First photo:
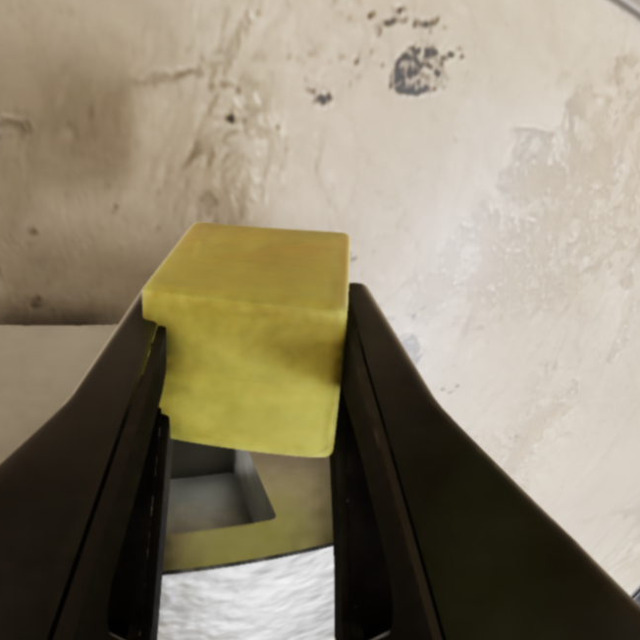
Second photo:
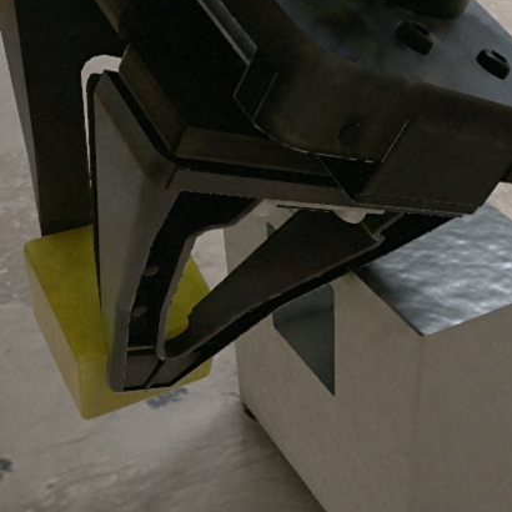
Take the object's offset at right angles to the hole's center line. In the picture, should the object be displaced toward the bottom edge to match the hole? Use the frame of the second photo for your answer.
Yes
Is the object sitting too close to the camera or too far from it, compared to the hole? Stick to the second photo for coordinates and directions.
Too far
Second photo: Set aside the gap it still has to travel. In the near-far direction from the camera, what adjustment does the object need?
Move it nearer the camera.
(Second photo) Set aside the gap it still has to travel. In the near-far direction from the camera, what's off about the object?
It's too far from the camera.
